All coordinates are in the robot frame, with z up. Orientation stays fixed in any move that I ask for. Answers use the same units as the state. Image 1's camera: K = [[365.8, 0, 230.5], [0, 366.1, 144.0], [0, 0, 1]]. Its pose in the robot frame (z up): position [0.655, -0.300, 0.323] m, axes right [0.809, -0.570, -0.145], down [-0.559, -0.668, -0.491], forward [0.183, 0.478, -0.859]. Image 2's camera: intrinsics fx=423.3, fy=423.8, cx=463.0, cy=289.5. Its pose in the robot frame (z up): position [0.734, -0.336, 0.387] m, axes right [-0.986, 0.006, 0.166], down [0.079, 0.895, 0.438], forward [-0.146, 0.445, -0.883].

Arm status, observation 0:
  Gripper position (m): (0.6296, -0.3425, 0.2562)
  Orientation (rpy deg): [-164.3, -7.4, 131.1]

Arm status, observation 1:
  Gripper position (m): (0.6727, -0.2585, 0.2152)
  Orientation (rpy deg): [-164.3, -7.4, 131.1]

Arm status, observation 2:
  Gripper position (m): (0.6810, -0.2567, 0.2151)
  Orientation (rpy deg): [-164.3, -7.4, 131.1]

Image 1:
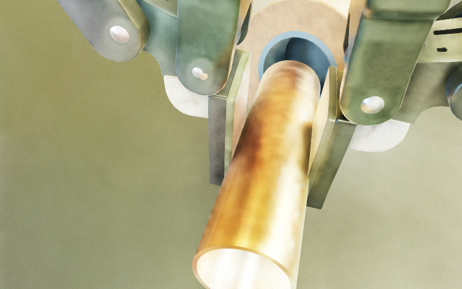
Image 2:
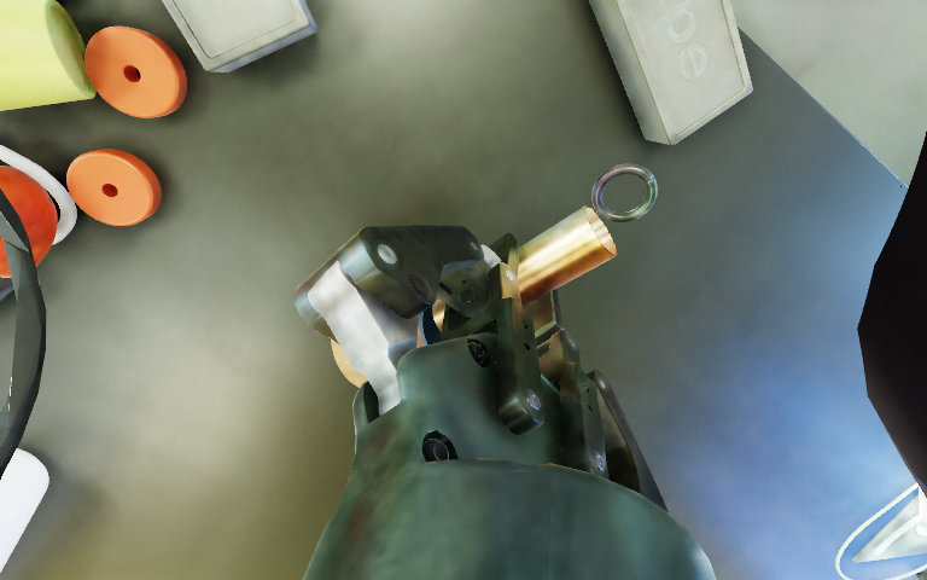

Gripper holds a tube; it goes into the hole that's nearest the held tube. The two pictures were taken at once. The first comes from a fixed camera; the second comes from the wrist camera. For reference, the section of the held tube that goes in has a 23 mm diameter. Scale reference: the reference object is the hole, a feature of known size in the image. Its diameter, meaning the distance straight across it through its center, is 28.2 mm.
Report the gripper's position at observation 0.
(0.6296, -0.3425, 0.2562)

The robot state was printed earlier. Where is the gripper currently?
(0.6810, -0.2567, 0.2151)

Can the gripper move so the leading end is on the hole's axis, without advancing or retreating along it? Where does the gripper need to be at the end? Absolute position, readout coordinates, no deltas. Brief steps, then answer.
Now at (0.6810, -0.2567, 0.2151)
Move by (0.0019, 0.0011, 0.0037)
x: 0.6810 + 0.0019 = 0.6829
y: -0.2567 + 0.0011 = -0.2556
z: 0.2151 + 0.0037 = 0.2188
Answer: (0.6829, -0.2556, 0.2188)
